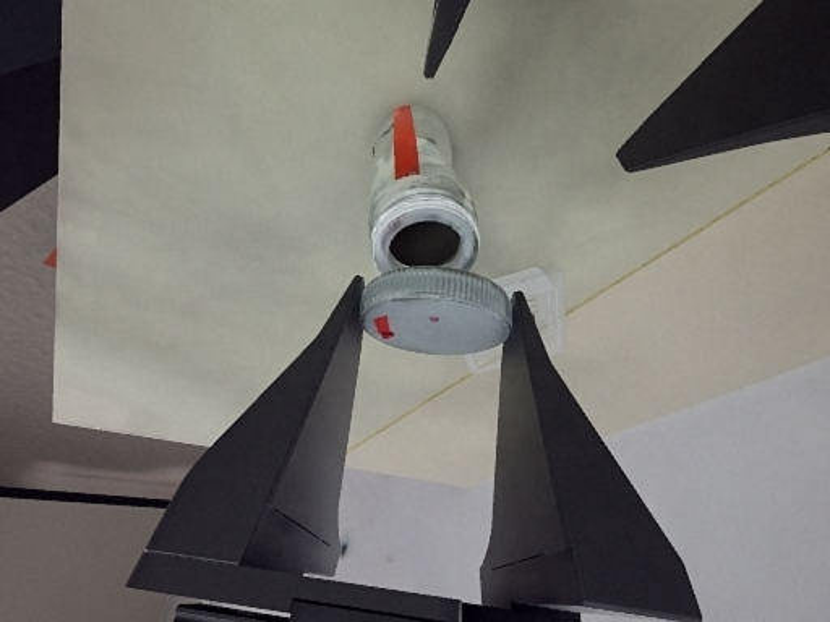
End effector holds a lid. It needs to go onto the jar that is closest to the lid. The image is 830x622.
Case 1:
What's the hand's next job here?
Swing the lid's rear end 12° right and 16° to the near side, pivoting on its leading end. Then push it straight on.
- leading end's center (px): (435, 305)
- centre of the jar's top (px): (426, 254)
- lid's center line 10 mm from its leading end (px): (433, 331)
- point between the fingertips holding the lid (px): (440, 294)
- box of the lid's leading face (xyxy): [362, 264, 511, 332]
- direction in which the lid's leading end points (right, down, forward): [0.10, -0.90, 0.43]
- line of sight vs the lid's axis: 63°
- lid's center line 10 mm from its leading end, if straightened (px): (438, 326)
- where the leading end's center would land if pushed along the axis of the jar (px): (428, 255)
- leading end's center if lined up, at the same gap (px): (433, 305)
